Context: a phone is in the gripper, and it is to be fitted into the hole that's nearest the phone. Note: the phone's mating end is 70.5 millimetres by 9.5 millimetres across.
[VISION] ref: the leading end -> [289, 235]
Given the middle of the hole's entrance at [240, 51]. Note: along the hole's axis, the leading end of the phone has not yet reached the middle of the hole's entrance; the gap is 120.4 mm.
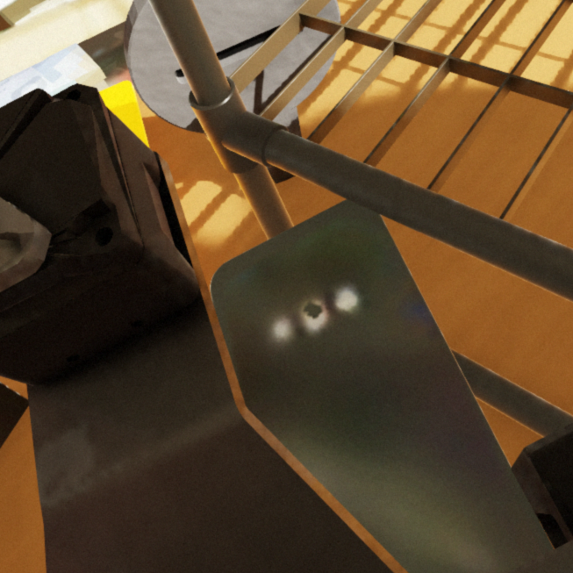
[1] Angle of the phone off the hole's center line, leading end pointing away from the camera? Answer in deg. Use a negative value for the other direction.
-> 8

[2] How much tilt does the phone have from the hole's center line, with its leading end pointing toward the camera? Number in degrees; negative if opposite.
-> -8

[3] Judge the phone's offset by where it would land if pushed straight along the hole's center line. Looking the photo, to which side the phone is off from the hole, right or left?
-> Left

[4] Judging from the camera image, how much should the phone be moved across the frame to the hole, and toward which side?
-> 15 mm toward the right

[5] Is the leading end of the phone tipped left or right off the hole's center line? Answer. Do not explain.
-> right

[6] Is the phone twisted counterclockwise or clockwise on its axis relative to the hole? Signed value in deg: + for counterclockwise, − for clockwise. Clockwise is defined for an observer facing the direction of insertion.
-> 8
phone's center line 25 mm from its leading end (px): [306, 284]
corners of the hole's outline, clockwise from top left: [173, 71], [299, 16], [304, 31], [180, 85]
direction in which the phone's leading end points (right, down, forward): [-0.25, -0.57, 0.78]
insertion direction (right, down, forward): [-0.34, -0.65, 0.68]
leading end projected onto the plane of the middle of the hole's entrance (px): [212, 60]
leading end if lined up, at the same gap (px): [325, 221]
